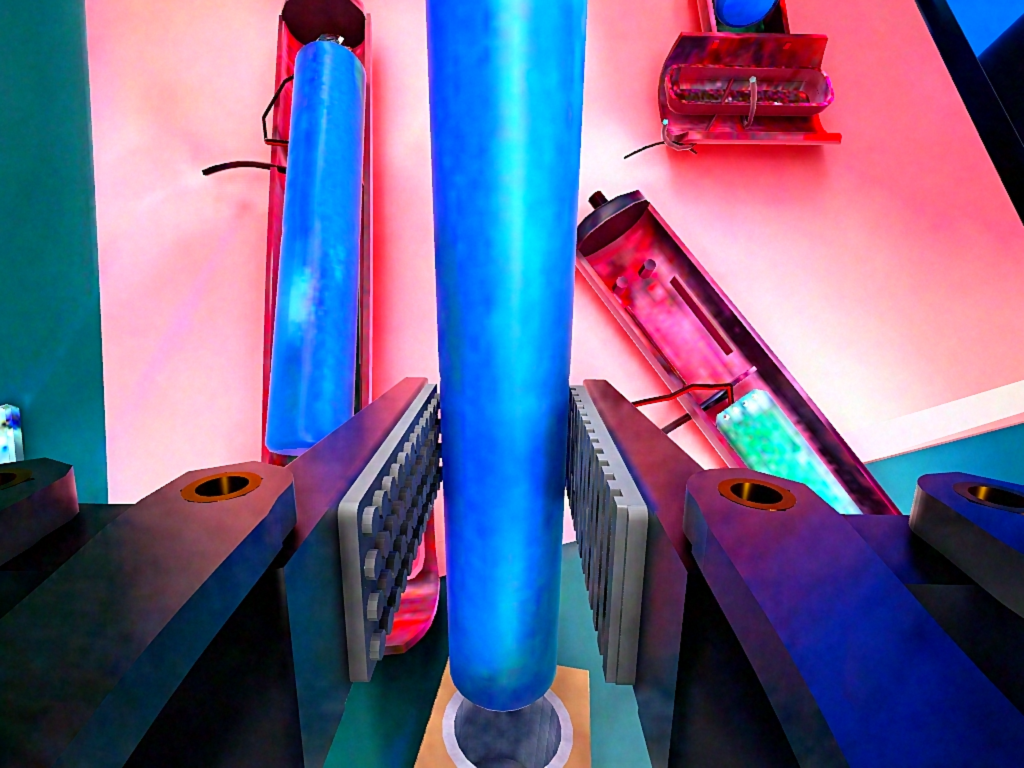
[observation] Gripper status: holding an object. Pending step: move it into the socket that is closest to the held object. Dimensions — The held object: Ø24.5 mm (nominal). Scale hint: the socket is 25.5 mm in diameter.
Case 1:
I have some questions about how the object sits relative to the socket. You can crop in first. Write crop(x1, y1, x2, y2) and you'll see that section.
crop(300, 198, 870, 768)
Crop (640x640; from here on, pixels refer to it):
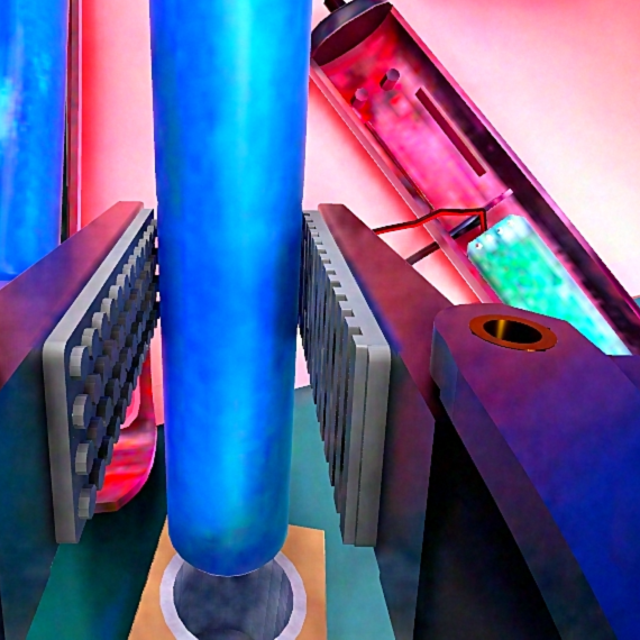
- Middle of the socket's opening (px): (233, 591)
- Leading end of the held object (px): (228, 528)
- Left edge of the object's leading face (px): (170, 524)
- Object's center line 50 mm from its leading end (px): (229, 312)
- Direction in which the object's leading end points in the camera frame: [-0.01, 0.95, 0.31]
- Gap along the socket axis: 1.56 cm
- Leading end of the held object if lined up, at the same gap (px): (239, 531)
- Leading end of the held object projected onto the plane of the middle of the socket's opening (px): (222, 588)
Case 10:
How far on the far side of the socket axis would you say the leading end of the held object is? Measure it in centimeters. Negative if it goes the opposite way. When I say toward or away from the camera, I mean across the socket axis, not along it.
0.04
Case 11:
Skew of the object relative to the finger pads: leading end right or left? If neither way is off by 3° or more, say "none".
none
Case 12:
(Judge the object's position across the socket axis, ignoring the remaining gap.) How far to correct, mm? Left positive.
-2.5 mm
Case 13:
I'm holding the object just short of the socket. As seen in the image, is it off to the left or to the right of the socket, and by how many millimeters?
To the left, 2.5 mm
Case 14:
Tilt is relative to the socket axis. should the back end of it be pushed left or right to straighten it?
right
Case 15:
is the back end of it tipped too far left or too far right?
left
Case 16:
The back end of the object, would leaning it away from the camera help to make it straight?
Yes
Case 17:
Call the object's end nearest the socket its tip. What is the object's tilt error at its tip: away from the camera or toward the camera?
The tip is off by 3° away from the camera.
